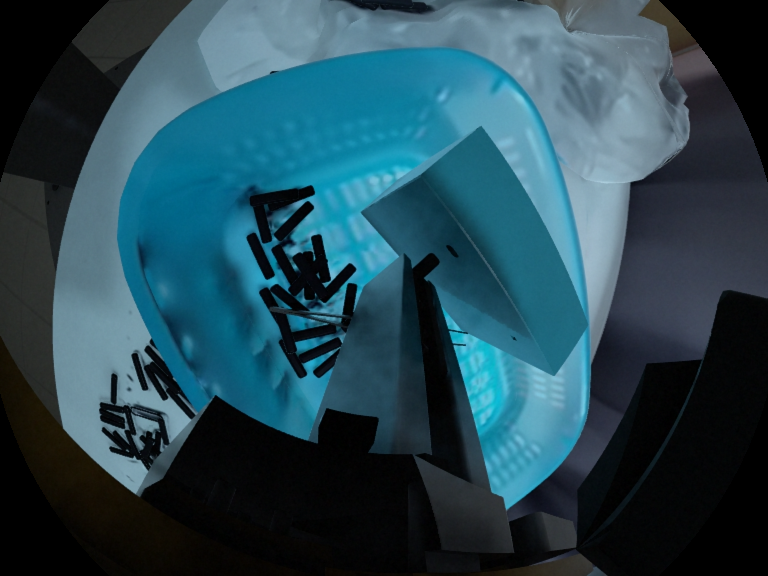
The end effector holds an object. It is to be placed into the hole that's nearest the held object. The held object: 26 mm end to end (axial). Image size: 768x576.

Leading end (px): x=436, y=256
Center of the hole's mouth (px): x=452, y=251
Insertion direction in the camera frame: [0.70, -0.70, 0.11]
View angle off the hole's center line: 68°
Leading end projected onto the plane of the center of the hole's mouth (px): x=446, y=246
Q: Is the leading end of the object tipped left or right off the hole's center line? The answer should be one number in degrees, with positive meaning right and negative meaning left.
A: 4
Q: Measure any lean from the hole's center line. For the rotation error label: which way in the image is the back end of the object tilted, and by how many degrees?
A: Left, 4°
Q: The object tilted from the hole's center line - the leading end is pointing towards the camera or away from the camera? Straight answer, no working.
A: Towards
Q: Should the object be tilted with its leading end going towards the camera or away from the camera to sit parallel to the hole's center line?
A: Away
